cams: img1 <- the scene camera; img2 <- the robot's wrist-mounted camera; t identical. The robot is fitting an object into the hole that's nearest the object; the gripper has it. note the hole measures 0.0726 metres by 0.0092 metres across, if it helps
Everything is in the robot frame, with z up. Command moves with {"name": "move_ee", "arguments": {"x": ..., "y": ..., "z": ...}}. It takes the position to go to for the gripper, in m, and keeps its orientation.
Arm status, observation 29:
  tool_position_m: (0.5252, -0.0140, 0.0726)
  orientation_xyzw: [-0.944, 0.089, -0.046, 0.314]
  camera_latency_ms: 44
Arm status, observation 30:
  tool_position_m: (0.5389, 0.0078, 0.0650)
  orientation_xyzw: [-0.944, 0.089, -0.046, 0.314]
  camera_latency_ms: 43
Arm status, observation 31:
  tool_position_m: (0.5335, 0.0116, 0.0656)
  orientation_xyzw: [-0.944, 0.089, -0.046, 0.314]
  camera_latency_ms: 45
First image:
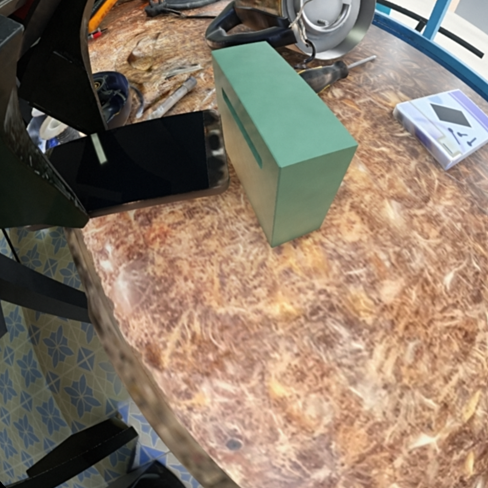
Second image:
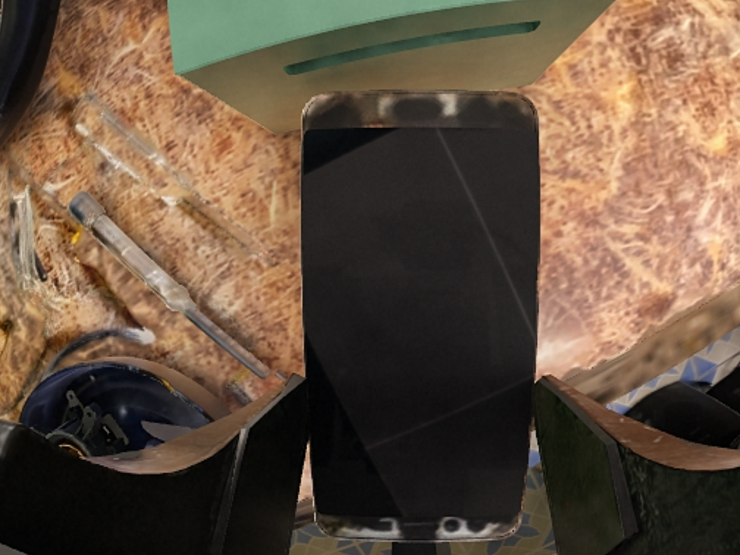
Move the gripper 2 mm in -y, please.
{"name": "move_ee", "arguments": {"x": 0.5335, "y": 0.0096, "z": 0.0656}}
